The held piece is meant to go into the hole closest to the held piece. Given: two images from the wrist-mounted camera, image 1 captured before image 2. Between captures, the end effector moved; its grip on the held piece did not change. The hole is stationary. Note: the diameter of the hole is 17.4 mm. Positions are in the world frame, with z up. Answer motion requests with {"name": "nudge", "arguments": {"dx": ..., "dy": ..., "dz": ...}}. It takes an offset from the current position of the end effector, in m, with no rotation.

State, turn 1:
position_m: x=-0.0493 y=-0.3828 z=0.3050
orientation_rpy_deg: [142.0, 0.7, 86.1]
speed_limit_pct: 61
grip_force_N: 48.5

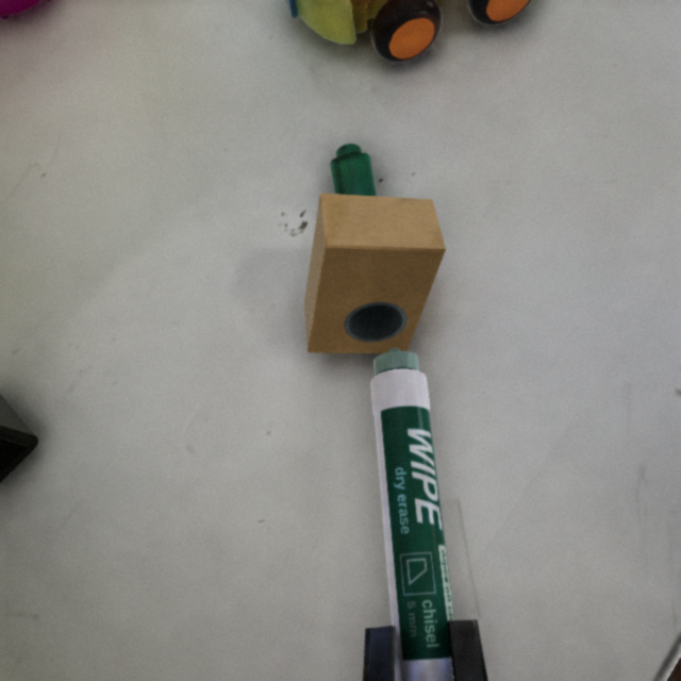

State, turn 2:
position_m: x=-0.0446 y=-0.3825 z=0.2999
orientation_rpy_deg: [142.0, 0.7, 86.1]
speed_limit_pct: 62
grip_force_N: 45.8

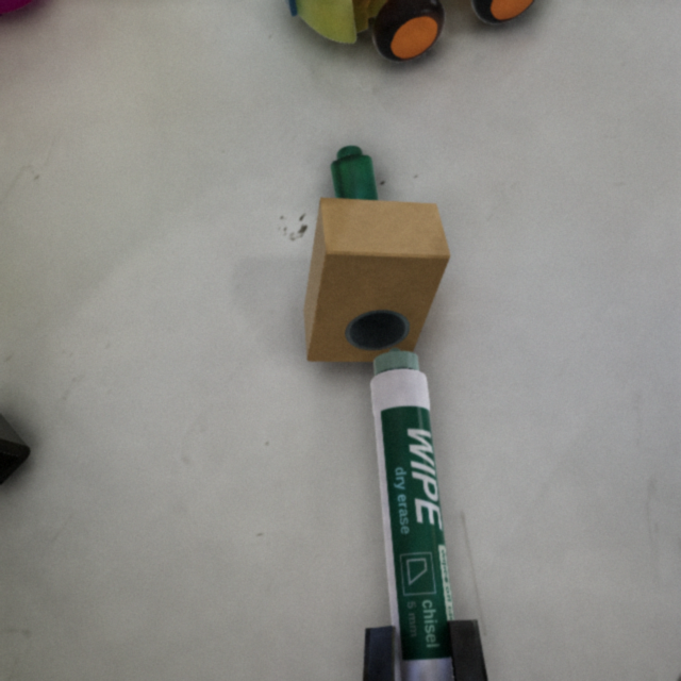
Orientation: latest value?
[142.0, 0.7, 86.1]

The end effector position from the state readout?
x=-0.0446 y=-0.3825 z=0.2999

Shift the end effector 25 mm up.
{"name": "nudge", "arguments": {"dx": 0.0000, "dy": 0.0000, "dz": 0.0250}}
